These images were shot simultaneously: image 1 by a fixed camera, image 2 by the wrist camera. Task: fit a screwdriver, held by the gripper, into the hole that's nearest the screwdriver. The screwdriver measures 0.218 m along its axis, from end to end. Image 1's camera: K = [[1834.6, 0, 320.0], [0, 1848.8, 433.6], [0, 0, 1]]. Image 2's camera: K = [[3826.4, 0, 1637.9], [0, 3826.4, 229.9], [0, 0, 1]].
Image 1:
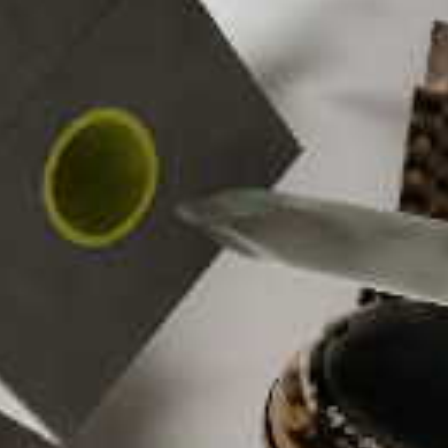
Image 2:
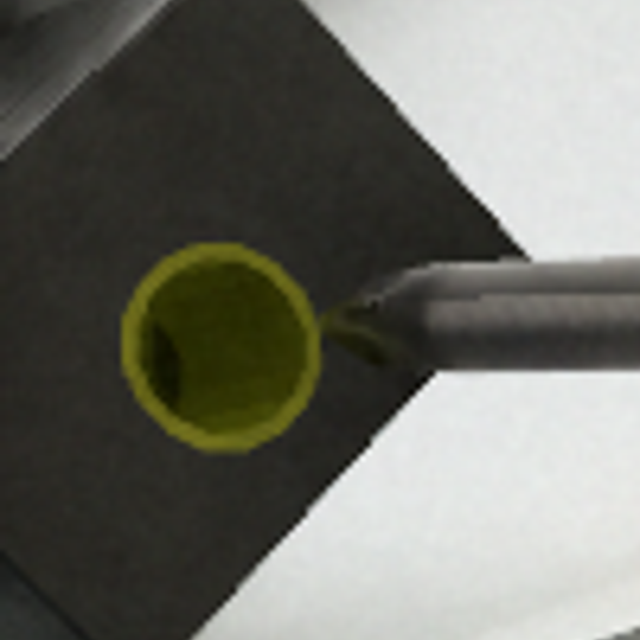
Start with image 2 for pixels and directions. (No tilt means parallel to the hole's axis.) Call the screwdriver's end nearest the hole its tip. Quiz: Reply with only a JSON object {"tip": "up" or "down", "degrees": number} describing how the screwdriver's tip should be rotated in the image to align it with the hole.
{"tip": "down", "degrees": 6}
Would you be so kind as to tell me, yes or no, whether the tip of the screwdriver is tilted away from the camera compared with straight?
Yes
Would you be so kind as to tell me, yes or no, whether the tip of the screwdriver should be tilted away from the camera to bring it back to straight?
No
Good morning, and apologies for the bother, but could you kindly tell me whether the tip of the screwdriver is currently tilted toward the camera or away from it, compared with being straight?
Away
